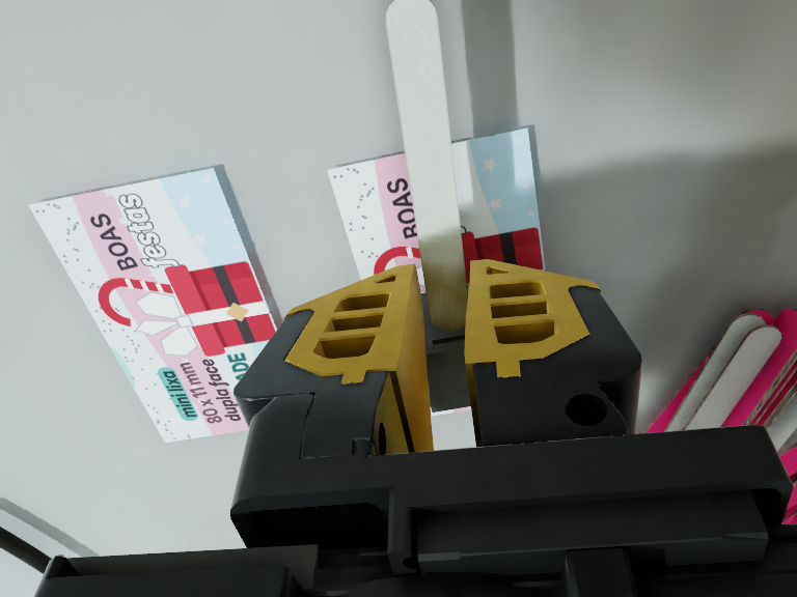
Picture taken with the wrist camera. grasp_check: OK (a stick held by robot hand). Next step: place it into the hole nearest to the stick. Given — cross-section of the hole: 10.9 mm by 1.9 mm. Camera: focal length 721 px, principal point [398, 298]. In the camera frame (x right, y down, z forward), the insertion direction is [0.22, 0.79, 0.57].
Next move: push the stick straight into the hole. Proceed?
Not yet. Swing the stick's tail end 4.3 degrees left, pivoting on its leading end. Move the stick 2.3 mm towards the camera. Then slide it straight in.
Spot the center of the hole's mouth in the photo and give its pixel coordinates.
[453, 339]
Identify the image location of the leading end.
[451, 329]
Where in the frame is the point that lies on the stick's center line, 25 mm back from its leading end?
[440, 245]
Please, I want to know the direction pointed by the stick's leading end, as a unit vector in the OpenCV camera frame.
[0.14, 0.81, 0.57]
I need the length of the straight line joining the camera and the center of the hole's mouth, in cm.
18.2 cm
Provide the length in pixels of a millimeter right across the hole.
4.0
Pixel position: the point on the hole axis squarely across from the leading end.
[452, 335]
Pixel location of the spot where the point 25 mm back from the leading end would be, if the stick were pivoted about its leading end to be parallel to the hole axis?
[433, 247]
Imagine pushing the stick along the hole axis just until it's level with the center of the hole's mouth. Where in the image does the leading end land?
[452, 333]
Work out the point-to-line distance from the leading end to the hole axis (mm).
2.3
